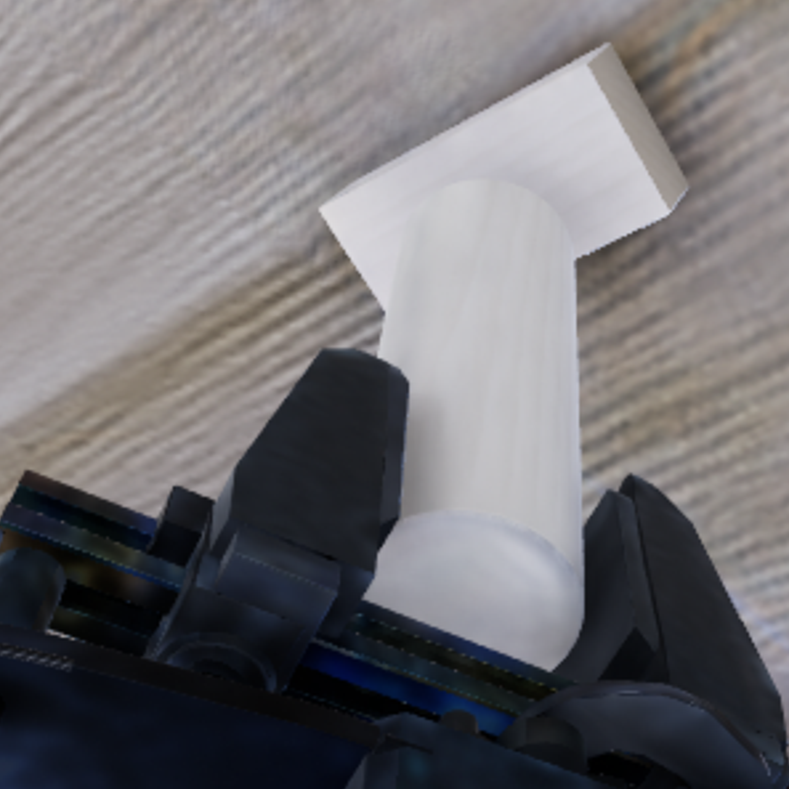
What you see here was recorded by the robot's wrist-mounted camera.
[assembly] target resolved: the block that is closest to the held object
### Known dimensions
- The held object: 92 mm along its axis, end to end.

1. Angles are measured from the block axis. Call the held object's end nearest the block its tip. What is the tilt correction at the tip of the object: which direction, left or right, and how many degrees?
Right, 18°
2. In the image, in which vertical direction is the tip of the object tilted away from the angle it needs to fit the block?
Up
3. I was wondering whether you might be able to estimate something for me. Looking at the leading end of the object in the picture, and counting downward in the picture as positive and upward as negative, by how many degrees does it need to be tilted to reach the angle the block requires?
+5°
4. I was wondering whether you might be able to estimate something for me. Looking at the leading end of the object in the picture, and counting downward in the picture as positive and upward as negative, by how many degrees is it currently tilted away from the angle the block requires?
-5°
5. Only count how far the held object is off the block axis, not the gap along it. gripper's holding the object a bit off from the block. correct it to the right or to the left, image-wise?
to the left
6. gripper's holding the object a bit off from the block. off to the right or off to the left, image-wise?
to the right
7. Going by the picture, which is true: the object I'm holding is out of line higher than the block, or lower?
lower
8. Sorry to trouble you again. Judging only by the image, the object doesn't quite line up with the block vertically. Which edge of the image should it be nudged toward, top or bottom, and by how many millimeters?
Top, 3 mm
